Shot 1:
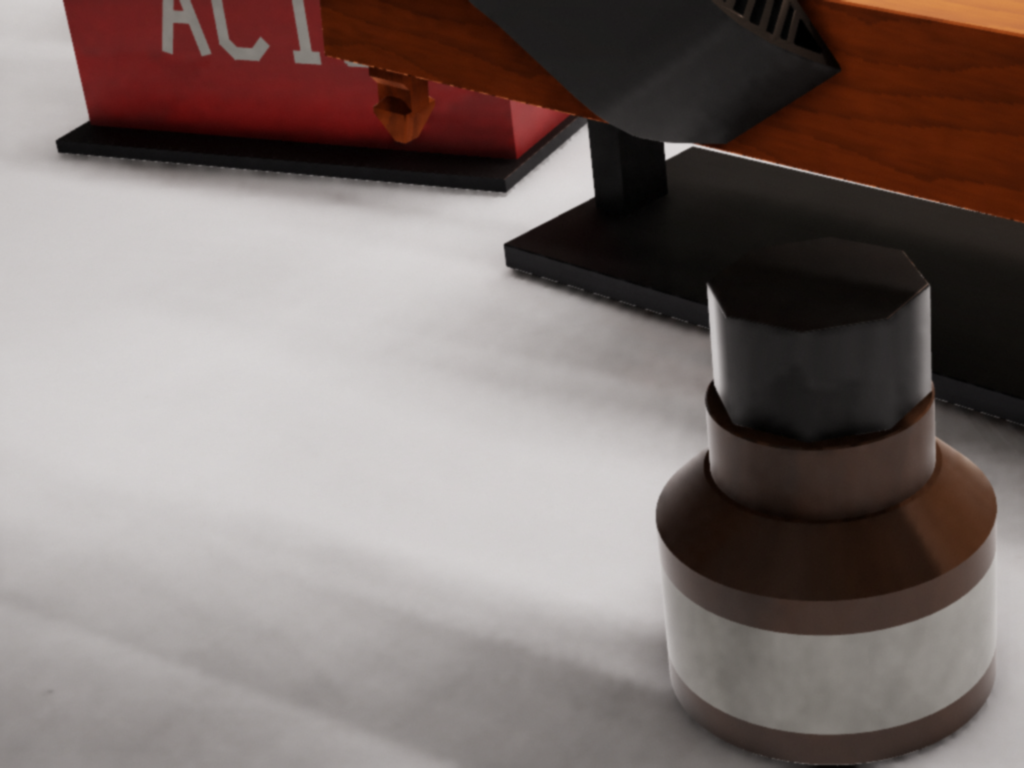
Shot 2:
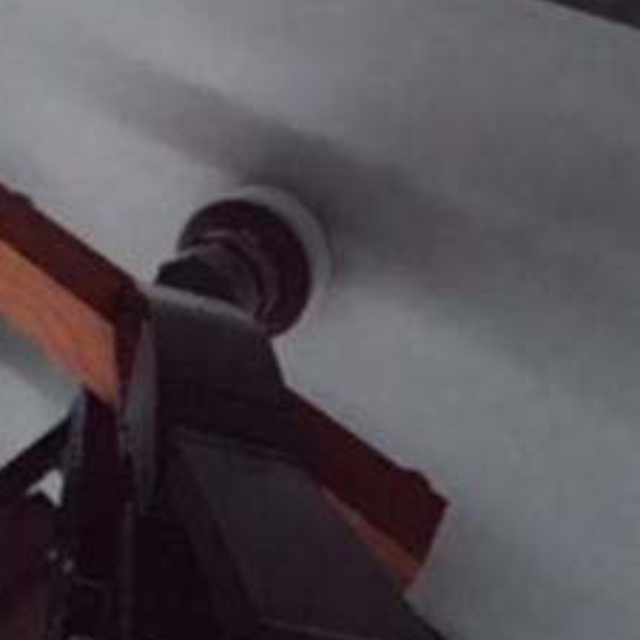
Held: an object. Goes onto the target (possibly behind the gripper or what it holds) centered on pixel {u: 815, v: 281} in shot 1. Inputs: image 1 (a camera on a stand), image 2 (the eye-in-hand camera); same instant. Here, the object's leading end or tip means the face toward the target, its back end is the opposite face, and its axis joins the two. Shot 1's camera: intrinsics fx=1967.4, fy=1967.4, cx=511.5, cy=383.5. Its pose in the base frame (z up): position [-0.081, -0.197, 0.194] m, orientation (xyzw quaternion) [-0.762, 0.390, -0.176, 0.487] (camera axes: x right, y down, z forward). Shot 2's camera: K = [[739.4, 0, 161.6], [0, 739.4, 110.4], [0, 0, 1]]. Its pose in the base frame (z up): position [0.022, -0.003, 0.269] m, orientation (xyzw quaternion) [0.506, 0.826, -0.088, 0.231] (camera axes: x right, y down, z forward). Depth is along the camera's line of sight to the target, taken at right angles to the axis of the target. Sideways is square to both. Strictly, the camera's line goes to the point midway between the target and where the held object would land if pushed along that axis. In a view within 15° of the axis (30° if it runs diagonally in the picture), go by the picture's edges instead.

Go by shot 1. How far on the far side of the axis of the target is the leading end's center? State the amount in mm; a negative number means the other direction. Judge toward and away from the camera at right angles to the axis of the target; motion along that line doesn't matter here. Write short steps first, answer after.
Shot 1: leading end at (786, 239), target at (815, 281)
Shot 2: leading end at (196, 320), target at (192, 306)
Let g be the gap along the axis, d the offset away from shot 1's camera, and s the offset to the right in shot 1
s ≈ -4.0 mm
In shot 1 it looks 6.4 mm out along the axis: 0.9 g + 0.43 d = 6.4
In shot 2 it looks 4.0 mm across the axis (down is positive): 0.84 d - 0.55 s = 4.0
Solving: g = 6.1 mm, d = 2.1 mm
=> 2.1

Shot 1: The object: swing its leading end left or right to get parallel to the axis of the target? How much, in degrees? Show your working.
Leading end at (786, 239)
20 mm back along its center line: (790, 110)
If it were straight, that would be at (779, 109)
The difference has a component of 10.5 px right
At about 7.19 px/mm, that's 10.5 / 7.19 = 1.5 mm
Its back end leans asin(1.5 / 20) = 4° that way, so its leading end points left
=> right, 4 deg

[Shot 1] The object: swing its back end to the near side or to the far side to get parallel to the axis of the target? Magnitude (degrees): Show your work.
If it were straight, the object would be seen about 66° from end-on
It's seen about 64° from end-on
Its back end leans 66 - 64 = 2° to the near side, so its leading end points to the far side
=> far side, 2 deg

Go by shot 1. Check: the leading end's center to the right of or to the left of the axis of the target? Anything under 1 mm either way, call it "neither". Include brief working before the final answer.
Leading end at (786, 239), target at (815, 281)
Gap along the axis ≈ 6.1 mm
Pushed straight on, it lands at (788, 277)
Its miss has a component of 27.3 px left
Scale that way ≈ 6.91 px/mm
Offset = 27.3 / 6.91 = 4.0 mm
=> left
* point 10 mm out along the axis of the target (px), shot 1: (812, 218)
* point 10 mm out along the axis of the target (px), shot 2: (177, 316)
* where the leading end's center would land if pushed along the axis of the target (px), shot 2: (204, 313)
